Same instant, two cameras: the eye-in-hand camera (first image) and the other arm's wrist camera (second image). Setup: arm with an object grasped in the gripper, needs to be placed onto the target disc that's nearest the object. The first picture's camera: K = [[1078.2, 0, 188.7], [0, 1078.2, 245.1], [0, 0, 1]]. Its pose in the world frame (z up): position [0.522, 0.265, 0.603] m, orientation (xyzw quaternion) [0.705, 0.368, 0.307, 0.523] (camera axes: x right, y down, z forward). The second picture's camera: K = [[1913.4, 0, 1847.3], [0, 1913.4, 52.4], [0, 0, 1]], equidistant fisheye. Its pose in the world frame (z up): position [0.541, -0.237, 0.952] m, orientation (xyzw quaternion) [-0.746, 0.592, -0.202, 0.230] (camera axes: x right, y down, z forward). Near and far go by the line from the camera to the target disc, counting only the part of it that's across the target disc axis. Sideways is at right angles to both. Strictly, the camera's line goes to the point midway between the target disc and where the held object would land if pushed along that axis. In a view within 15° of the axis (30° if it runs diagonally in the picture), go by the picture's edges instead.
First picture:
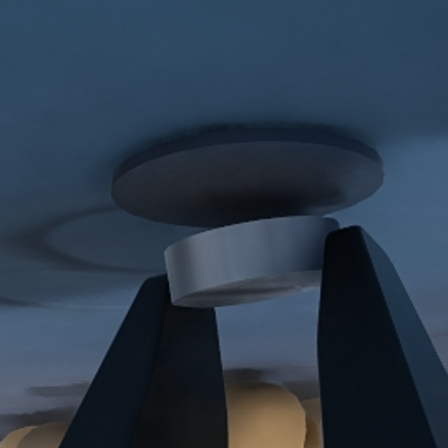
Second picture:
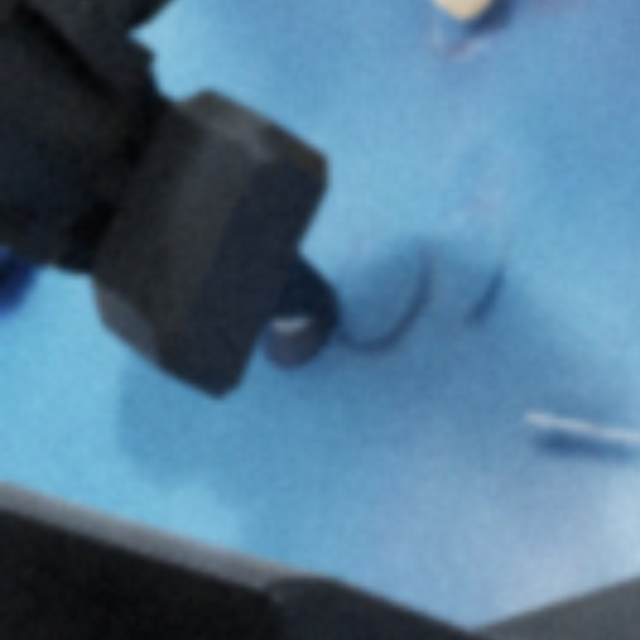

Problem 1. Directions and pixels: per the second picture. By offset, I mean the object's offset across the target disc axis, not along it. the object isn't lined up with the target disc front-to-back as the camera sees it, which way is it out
forward, toward the camera
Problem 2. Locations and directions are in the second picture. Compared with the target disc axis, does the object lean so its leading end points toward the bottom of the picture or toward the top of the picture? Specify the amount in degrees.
down, 6°
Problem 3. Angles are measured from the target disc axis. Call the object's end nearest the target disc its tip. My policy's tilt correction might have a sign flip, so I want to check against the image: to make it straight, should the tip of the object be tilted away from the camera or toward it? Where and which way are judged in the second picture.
The tip should be tilted away from the camera.
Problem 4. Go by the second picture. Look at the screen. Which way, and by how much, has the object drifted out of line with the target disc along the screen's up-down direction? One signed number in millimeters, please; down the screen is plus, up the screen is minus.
-4.6 mm
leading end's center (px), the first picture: [251, 239]
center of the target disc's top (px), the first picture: [246, 190]
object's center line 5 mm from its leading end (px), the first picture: [259, 282]
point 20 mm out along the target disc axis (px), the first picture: [258, 371]
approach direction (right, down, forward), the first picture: [-0.05, -0.96, 0.26]
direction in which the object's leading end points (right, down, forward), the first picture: [-0.16, -0.97, 0.19]
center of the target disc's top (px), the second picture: [297, 319]
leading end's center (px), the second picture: [299, 301]
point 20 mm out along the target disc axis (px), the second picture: [257, 284]
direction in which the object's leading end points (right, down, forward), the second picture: [-0.01, 0.68, 0.73]
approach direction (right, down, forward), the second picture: [-0.03, 0.58, 0.81]
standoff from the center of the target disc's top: 4.3 mm
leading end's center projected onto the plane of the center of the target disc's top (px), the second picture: [308, 309]
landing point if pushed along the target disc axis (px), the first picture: [249, 203]
